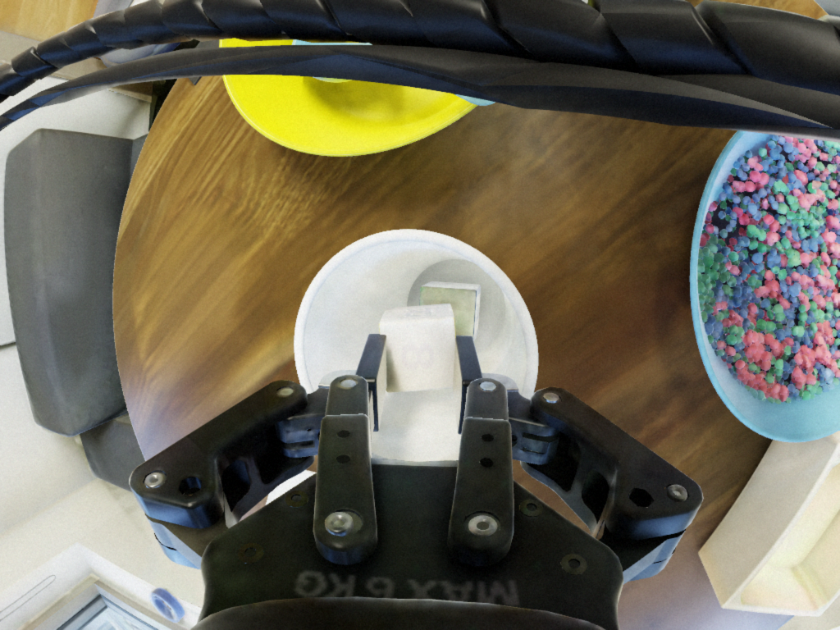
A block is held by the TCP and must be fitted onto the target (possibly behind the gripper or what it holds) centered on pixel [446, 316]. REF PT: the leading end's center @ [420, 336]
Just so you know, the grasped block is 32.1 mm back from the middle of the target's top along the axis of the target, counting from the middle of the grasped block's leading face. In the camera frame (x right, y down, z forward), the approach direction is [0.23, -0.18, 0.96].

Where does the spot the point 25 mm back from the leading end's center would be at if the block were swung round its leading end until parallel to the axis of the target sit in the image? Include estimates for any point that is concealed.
[406, 351]
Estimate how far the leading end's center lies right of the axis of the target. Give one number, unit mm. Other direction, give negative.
-6.1
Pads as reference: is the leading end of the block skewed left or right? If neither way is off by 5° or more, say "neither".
neither
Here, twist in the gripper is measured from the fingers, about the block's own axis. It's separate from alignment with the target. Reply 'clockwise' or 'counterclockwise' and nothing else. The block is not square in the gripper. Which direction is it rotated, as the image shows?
counterclockwise
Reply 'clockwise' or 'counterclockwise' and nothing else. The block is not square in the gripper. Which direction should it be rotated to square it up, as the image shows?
clockwise
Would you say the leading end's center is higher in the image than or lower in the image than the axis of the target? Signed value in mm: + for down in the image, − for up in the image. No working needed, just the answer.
3.7
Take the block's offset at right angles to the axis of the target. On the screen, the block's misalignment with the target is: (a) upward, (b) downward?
(b) downward
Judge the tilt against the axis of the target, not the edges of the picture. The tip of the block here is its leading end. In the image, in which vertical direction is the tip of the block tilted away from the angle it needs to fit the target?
Up
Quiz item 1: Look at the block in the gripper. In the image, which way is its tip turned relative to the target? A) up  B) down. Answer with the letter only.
A
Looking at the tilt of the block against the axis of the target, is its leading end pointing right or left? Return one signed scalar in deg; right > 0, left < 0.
-12
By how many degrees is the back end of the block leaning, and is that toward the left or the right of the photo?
12°, toward the right.
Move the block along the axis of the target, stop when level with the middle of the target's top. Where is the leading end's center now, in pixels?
[434, 322]
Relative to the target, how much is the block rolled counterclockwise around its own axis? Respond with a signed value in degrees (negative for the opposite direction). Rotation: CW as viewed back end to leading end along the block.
7
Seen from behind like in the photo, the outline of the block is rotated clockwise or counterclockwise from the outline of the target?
counterclockwise
